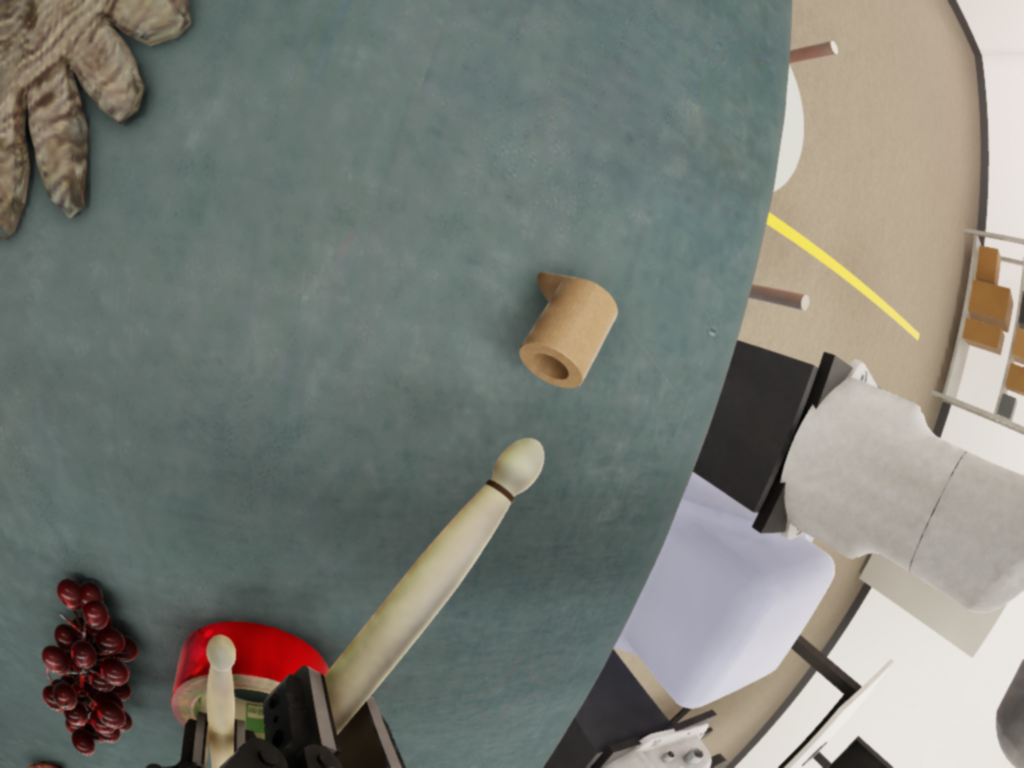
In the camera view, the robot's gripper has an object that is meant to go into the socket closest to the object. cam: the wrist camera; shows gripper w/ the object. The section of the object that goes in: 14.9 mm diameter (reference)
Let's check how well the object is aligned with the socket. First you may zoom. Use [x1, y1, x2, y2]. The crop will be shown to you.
[430, 300, 700, 570]
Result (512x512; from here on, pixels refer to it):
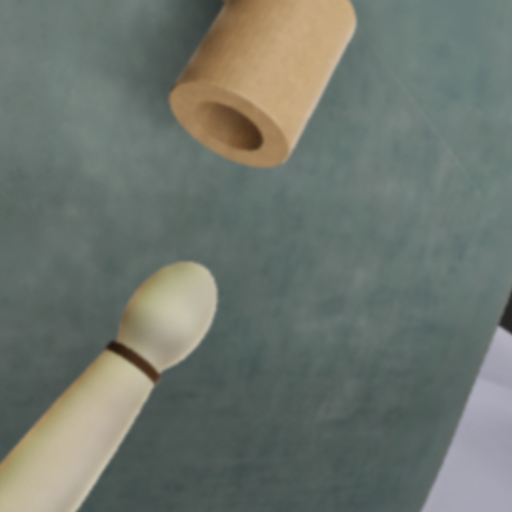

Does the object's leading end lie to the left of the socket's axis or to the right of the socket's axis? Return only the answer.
Right

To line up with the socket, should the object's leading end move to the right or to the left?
Left

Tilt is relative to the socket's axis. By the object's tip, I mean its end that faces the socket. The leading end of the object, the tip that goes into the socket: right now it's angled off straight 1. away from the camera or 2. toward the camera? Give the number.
2

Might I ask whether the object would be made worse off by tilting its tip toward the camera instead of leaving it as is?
Yes

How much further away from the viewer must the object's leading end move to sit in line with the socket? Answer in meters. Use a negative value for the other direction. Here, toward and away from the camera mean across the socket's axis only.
0.0098

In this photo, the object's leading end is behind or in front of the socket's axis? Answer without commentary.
In front

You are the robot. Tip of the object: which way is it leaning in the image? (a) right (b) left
a

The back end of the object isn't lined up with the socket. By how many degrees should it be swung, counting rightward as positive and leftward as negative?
+7°

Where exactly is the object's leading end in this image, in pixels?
(203, 268)

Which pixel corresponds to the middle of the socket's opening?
(228, 126)

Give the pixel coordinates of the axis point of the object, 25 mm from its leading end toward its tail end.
(124, 374)

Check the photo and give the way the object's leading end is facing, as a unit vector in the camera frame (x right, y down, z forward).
[0.58, -0.73, 0.36]

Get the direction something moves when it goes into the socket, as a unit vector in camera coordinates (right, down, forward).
[0.48, -0.78, 0.39]

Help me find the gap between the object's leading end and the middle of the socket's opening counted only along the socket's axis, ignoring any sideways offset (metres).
0.0335 m

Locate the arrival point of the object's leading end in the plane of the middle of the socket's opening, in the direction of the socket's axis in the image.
(279, 130)

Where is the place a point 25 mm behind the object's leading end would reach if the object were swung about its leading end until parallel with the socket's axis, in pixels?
(138, 383)
